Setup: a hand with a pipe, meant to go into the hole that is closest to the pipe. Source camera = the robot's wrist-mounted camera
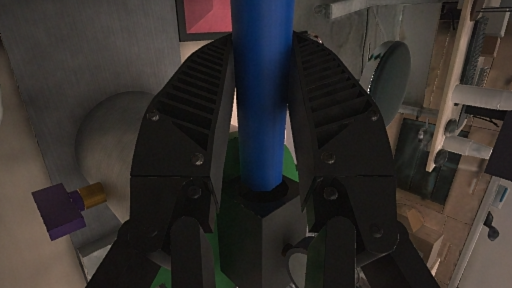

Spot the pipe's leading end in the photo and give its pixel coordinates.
(261, 177)
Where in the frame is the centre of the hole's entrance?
(262, 187)
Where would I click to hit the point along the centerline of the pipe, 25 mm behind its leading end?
(261, 142)
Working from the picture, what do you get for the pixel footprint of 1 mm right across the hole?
1.8
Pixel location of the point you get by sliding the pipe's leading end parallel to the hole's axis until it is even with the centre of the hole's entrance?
(261, 184)
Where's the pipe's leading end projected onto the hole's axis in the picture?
(262, 179)
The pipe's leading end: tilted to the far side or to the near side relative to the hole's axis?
Far side
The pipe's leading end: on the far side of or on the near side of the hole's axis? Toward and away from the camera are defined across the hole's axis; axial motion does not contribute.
Far side
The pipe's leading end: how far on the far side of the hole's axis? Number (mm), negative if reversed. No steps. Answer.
2.6
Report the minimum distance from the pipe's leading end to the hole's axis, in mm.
2.6
